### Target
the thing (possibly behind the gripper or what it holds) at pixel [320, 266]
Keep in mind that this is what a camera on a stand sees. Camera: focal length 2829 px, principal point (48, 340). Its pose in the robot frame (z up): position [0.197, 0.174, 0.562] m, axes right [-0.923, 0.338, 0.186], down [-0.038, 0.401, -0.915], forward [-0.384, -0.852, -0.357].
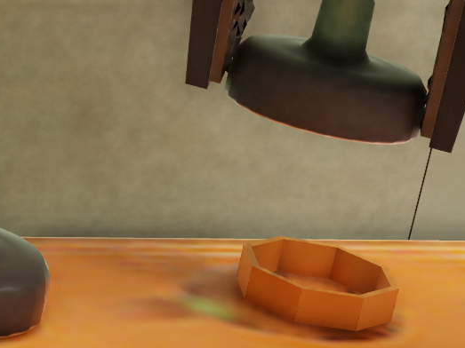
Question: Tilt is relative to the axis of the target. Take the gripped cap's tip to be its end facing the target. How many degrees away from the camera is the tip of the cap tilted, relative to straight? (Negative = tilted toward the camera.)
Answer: -4°

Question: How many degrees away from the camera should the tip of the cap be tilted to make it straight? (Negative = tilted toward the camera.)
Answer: 4°

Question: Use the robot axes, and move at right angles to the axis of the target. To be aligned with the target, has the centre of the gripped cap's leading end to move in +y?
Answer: No

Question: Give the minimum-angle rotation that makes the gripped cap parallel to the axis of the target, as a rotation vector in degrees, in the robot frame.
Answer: [-3, 3, 0]

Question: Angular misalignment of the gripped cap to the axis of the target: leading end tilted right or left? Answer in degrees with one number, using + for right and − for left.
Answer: -1

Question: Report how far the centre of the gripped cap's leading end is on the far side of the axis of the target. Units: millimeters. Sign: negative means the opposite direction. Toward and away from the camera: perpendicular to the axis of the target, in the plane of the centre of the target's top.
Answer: -14

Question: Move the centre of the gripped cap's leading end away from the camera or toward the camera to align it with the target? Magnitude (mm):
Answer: Away, 14 mm

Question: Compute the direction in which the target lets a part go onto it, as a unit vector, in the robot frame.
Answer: [0.00, 0.00, -1.00]

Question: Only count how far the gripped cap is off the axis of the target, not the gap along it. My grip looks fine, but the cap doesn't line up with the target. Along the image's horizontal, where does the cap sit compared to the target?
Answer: To the left of it.

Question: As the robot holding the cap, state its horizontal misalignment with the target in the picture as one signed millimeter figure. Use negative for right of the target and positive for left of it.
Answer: +7 mm

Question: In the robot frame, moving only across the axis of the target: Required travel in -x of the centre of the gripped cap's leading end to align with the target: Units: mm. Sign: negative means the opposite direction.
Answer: 12

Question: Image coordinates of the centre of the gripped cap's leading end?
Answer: (320, 115)

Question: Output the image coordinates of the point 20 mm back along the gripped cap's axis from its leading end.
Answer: (347, 7)

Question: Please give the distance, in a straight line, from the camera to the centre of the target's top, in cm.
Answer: 53.6 cm

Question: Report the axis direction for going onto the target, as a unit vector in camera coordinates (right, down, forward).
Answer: [-0.19, 0.92, 0.36]

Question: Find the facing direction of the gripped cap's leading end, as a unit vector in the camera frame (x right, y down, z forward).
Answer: [-0.21, 0.93, 0.30]

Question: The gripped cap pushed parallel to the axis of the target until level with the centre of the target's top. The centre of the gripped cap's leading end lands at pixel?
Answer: (281, 280)

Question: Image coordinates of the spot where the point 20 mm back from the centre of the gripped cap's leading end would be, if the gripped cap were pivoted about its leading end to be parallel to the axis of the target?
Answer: (345, 8)
